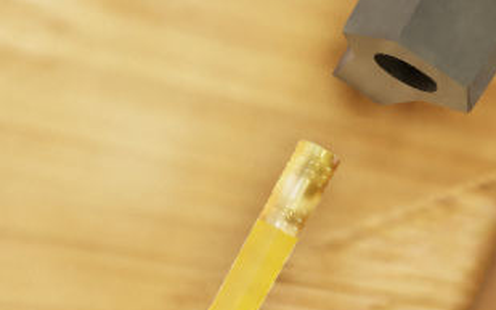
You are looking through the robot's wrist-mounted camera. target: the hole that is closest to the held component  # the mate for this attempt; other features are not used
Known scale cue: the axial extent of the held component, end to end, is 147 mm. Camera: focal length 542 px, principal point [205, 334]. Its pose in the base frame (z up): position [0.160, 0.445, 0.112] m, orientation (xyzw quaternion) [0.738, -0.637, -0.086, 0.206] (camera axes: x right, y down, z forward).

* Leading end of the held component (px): [321, 151]
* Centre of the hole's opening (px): [406, 73]
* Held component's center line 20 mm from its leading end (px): [258, 265]
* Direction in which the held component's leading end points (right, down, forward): [0.47, -0.86, -0.20]
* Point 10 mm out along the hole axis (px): [366, 138]
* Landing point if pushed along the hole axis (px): [376, 59]
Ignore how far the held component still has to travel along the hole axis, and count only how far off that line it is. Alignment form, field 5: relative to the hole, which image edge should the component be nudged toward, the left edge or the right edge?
Right edge
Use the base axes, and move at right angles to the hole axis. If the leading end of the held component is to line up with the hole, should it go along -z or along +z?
+z
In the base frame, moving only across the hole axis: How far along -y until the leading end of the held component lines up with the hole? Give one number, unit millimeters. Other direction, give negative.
4
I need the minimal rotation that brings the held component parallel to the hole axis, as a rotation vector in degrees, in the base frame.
[-2, -6, 0]
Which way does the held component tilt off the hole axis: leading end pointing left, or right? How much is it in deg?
Left, 2°
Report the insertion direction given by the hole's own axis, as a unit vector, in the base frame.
[0.94, -0.33, 0.00]
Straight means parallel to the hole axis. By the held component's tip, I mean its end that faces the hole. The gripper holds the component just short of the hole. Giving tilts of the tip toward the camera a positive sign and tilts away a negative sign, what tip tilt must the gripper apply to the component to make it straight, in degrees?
+6°
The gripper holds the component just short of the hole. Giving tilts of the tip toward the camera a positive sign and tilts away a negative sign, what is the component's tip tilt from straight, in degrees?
-6°
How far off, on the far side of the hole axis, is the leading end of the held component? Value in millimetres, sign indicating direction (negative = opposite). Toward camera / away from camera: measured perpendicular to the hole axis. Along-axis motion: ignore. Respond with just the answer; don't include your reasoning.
1
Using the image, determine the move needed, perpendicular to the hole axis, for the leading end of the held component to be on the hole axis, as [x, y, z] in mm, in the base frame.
[-1.3, -3.8, 2.9]
